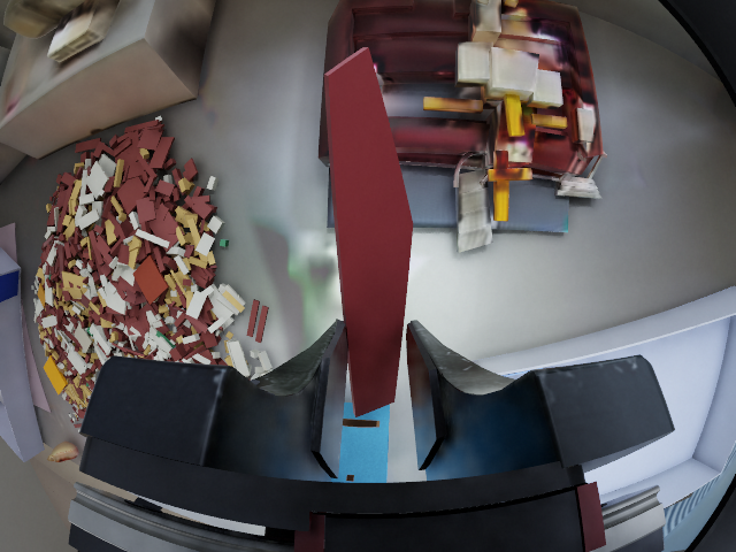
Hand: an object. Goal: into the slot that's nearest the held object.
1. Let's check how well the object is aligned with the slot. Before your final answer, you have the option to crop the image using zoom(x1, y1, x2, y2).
zoom(290, 250, 520, 480)
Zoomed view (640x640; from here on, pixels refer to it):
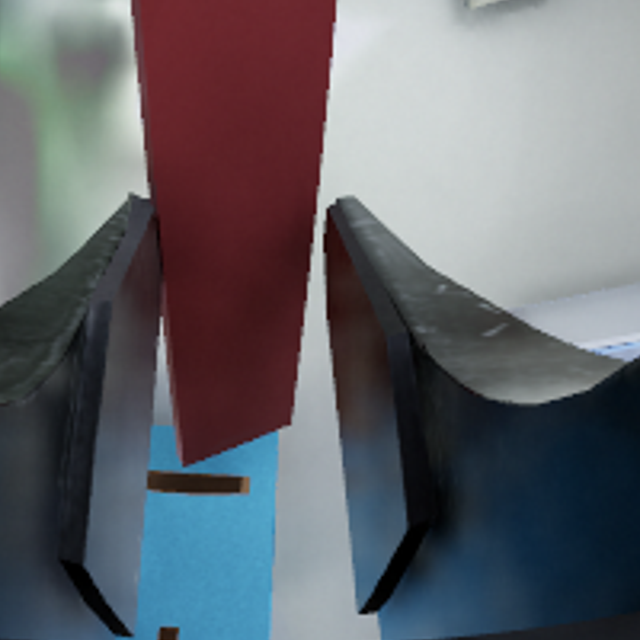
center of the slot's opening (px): (185, 483)
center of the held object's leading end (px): (235, 439)
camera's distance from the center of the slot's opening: 24.4 cm
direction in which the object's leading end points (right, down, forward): [0.02, 0.76, 0.65]
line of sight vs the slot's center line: 31°
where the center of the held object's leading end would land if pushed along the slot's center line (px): (234, 497)
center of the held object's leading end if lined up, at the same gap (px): (180, 424)

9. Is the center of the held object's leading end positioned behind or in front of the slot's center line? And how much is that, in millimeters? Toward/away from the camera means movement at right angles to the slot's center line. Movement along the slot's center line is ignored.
in front, 4.9 mm

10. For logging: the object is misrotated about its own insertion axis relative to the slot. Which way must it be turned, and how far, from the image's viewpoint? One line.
clockwise 28 degrees

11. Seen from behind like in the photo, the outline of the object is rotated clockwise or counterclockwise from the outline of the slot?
counterclockwise

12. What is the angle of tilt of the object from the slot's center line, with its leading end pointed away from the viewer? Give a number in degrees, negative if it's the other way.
+7

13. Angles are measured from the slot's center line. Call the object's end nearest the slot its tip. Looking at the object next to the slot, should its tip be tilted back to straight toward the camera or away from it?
Its tip should be tilted back toward the camera.

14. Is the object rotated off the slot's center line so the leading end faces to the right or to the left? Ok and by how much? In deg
right, 1°

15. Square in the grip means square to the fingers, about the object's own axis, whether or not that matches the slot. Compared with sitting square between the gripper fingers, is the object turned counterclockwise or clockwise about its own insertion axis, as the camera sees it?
Counterclockwise

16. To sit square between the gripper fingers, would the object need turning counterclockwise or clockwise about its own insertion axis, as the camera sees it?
Clockwise
